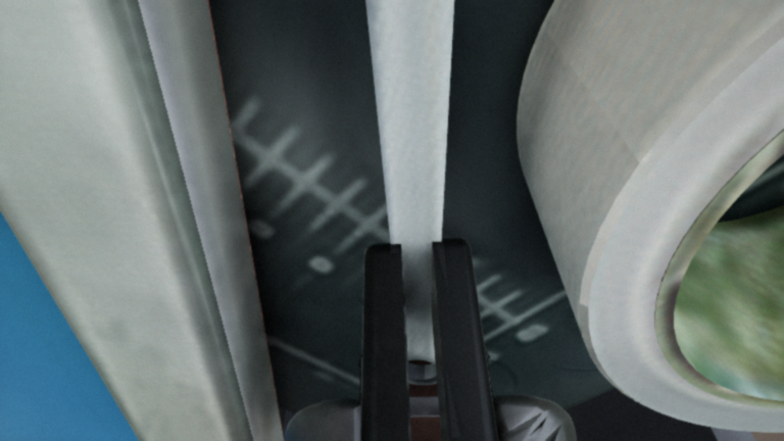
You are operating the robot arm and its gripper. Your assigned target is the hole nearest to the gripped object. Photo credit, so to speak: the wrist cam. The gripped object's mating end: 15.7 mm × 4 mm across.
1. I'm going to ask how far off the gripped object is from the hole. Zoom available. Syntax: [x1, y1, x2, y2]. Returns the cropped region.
[310, 190, 550, 430]
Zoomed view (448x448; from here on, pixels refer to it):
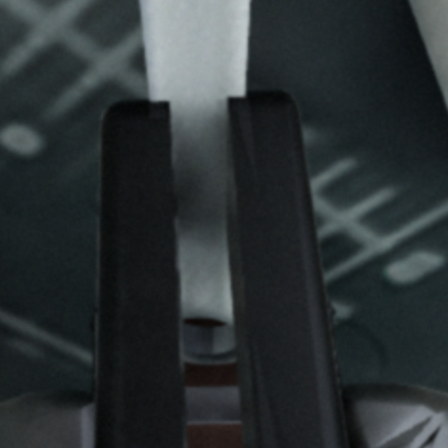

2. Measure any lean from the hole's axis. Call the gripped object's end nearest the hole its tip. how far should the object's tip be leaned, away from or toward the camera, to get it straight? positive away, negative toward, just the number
-6°

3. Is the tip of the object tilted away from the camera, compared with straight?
Yes

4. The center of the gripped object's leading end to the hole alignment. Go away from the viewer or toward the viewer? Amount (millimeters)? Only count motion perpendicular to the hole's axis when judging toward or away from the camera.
Toward, 6.8 mm

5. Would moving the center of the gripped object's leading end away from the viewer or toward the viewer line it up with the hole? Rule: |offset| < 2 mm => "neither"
Toward

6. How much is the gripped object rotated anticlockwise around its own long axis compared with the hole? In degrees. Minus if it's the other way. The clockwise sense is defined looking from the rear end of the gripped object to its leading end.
-6

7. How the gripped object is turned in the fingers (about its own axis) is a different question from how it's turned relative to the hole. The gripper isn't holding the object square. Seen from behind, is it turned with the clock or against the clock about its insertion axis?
It's turned with the clock.

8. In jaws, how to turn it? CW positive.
-6°
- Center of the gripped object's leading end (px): (203, 350)
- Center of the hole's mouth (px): (201, 405)
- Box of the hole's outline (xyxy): [140, 387, 264, 422]
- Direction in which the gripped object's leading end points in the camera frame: [0.05, 0.70, 0.71]
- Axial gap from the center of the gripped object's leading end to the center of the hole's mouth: 2.4 mm
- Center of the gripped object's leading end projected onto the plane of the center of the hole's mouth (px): (203, 360)
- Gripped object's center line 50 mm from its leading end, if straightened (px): (201, 85)
